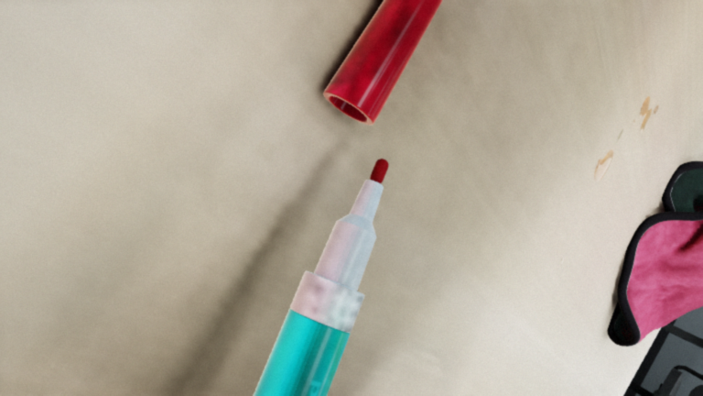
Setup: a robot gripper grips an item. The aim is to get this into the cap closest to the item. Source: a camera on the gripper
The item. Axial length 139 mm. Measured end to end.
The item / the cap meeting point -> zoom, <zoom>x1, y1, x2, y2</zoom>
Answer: <zoom>290, 40, 550, 300</zoom>
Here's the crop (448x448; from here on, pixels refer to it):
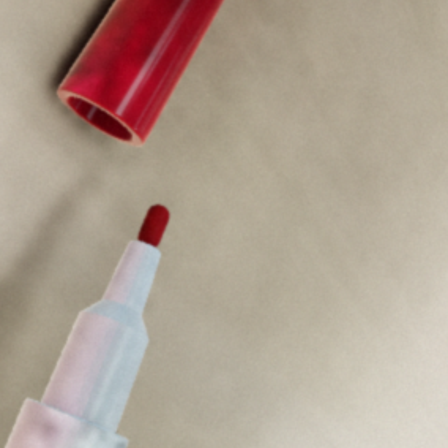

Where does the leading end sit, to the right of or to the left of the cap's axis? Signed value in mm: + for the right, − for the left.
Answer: 15.6

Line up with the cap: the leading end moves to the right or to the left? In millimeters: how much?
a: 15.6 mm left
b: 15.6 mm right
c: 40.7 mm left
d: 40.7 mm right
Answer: a

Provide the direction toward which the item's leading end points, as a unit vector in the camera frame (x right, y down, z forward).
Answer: [0.37, -0.90, 0.22]

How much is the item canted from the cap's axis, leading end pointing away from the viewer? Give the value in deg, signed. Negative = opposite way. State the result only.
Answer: 11

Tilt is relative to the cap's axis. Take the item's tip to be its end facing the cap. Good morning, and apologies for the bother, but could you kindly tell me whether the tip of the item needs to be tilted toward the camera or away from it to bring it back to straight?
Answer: Toward

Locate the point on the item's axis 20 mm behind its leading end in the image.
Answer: x=114, y=326

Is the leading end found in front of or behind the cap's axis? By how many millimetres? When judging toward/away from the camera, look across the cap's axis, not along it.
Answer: 8.8 mm in front

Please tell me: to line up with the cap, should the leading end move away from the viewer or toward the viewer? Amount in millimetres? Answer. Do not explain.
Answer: 8.8 mm away

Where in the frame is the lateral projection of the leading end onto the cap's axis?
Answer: x=73, y=162

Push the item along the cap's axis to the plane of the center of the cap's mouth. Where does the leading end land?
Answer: x=189, y=160

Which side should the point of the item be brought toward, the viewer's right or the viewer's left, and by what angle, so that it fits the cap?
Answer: The viewer's right, 8°

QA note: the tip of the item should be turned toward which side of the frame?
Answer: Right

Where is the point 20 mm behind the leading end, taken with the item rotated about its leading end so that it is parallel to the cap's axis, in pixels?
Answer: x=94, y=318

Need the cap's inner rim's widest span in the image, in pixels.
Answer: 75

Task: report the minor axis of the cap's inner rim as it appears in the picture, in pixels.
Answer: 17

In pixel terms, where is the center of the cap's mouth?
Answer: x=99, y=119

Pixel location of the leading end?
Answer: x=161, y=206

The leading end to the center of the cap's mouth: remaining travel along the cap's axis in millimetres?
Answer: 8.3 mm
